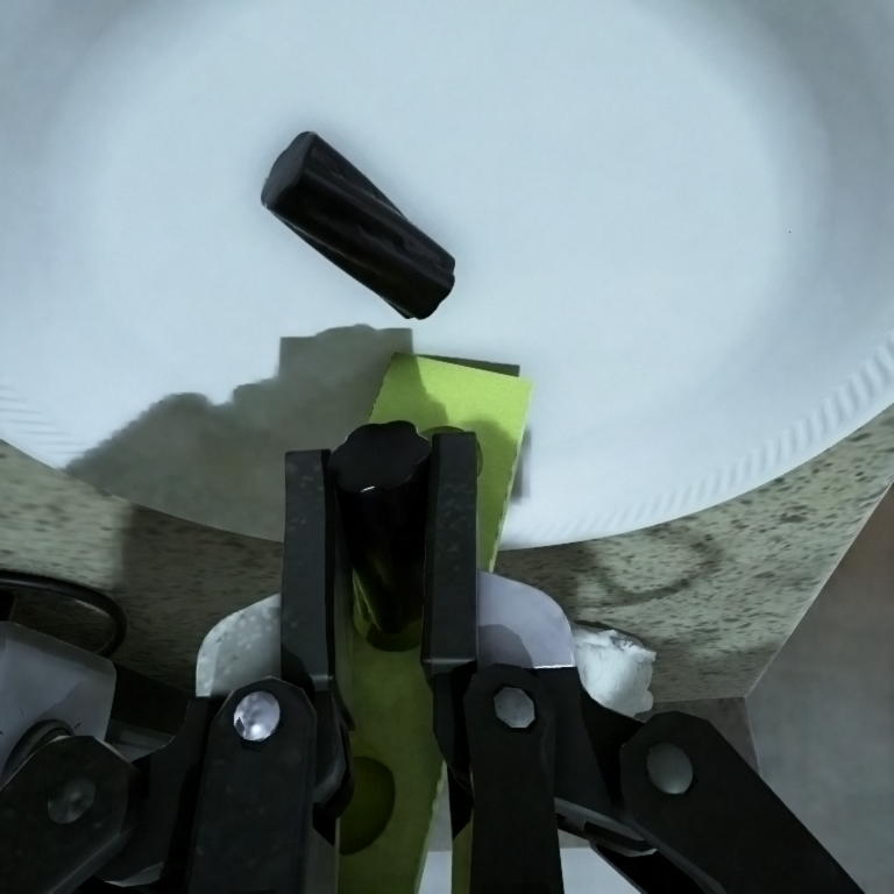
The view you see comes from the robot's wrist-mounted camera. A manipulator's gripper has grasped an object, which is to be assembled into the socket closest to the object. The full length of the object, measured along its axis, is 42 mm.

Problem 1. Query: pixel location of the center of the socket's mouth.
[398, 605]
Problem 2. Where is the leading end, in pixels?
[400, 600]
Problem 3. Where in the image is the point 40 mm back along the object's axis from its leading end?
[374, 457]
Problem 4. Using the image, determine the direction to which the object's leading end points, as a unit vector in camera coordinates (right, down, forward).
[0.05, 0.71, 0.70]
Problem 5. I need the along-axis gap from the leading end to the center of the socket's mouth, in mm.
3 mm
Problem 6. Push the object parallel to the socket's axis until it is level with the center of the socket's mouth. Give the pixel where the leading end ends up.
[401, 605]
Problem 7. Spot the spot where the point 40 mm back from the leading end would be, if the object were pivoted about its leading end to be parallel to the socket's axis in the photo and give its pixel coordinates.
[387, 510]
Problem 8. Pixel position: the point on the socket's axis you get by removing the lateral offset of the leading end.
[398, 600]
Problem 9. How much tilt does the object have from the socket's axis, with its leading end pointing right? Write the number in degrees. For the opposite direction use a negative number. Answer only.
1
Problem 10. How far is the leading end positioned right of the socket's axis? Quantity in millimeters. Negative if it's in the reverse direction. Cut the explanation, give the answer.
0
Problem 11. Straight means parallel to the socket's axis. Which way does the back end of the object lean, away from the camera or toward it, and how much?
Away from the camera, 14 degrees.
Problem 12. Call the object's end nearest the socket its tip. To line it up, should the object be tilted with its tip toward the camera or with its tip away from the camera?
Tilt it 14° with its tip away from the camera.
